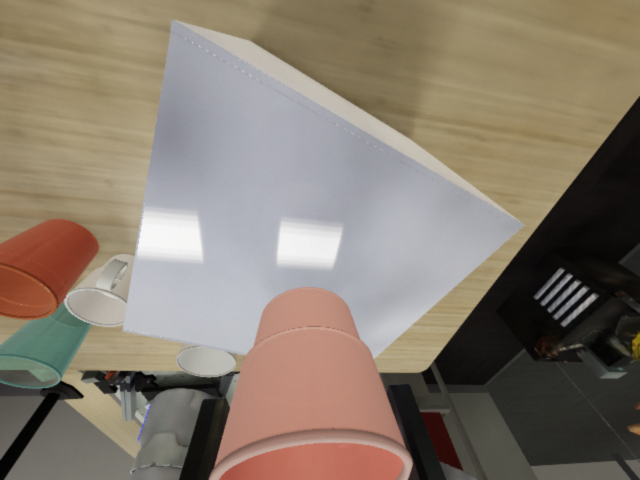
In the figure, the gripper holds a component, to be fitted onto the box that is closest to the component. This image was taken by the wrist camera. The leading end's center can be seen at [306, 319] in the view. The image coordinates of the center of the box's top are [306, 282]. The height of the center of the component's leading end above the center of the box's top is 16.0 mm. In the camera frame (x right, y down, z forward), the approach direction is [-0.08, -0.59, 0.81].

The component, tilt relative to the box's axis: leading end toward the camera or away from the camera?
Away
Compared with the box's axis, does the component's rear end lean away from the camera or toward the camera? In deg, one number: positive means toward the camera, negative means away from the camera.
5.4
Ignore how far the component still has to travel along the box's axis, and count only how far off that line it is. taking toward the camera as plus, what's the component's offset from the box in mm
-11 mm
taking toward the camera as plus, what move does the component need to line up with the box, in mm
+11 mm
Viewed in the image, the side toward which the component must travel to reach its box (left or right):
Right
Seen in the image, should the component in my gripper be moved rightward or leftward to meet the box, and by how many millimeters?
Rightward, 1 mm
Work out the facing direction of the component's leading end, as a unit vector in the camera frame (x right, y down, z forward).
[-0.08, -0.51, 0.86]
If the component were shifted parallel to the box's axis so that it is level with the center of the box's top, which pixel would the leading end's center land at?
[305, 296]
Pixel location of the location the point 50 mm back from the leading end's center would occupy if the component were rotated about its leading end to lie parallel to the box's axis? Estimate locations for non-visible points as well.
[311, 432]
